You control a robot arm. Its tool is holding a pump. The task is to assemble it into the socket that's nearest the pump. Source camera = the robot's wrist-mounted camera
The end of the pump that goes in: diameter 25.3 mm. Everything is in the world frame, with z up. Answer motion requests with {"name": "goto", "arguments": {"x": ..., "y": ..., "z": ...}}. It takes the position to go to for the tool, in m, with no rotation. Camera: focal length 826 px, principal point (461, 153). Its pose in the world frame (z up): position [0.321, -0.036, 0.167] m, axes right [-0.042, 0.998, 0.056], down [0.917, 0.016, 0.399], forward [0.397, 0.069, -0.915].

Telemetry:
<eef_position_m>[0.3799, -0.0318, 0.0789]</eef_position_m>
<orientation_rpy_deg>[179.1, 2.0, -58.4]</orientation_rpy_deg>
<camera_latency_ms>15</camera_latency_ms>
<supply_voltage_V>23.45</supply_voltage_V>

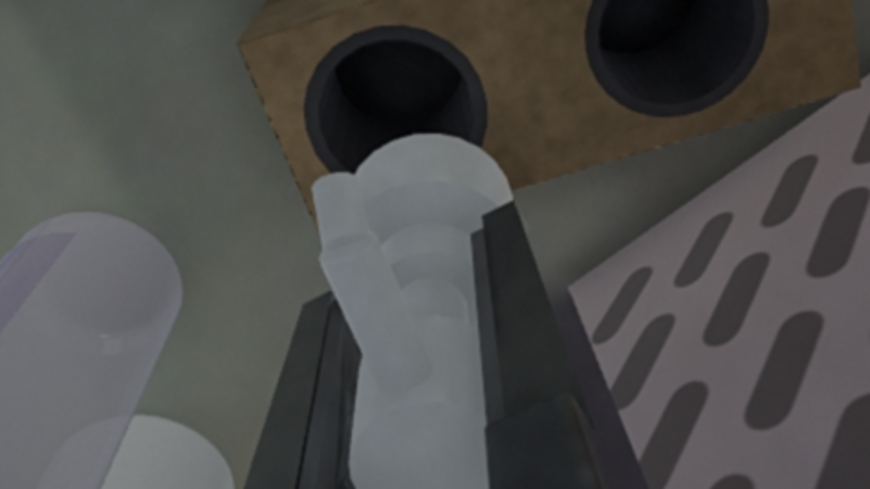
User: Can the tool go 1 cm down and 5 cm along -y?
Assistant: {"name": "goto", "arguments": {"x": 0.3799, "y": -0.0818, "z": 0.0689}}
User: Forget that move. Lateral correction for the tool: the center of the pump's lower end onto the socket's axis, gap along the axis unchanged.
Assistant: {"name": "goto", "arguments": {"x": 0.3740, "y": -0.0372, "z": 0.0789}}
